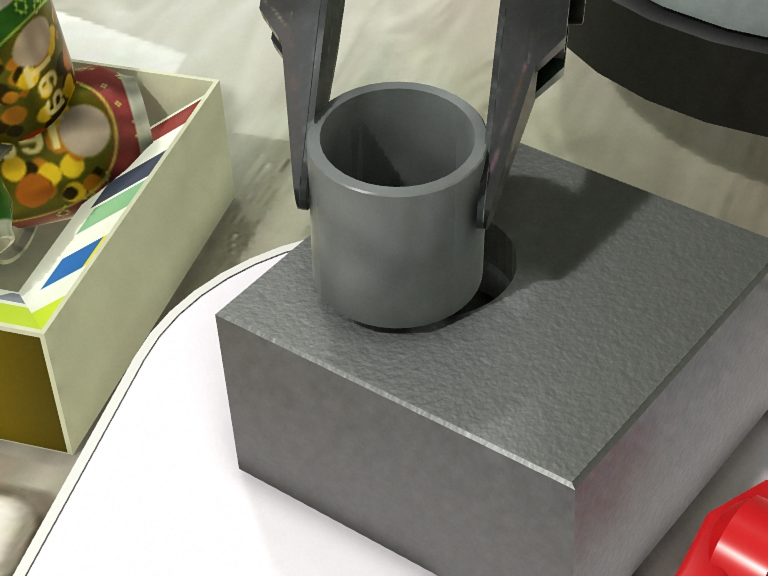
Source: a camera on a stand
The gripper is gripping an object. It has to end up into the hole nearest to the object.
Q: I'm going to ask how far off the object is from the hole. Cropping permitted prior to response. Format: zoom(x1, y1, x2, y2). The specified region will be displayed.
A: zoom(260, 40, 630, 410)
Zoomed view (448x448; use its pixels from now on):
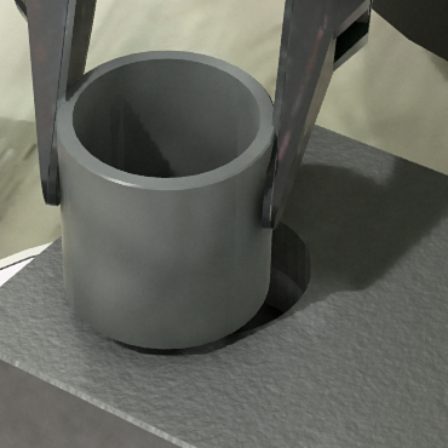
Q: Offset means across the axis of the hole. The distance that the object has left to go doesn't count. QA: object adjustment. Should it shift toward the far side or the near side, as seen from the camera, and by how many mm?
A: Far side, 5.5 mm
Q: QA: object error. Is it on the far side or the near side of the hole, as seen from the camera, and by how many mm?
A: Near side, 5.5 mm
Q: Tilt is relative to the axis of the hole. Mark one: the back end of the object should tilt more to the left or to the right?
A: left
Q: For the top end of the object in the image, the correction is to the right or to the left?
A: left
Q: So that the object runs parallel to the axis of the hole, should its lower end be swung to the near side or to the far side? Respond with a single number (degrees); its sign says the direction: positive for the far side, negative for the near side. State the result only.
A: -4
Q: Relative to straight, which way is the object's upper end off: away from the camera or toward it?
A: Its upper end is off toward the camera.
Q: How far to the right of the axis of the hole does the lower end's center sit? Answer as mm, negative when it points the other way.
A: -6.8
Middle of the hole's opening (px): (208, 268)
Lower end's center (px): (166, 277)
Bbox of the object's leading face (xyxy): [63, 209, 269, 349]
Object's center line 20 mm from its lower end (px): (166, 182)
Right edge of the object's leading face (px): (269, 274)
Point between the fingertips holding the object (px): (158, 215)
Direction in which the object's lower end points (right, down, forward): [0.01, 0.72, 0.69]
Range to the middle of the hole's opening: 35.3 cm
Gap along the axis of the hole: 3.2 mm
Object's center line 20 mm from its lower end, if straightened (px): (160, 177)
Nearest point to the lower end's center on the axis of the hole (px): (207, 253)
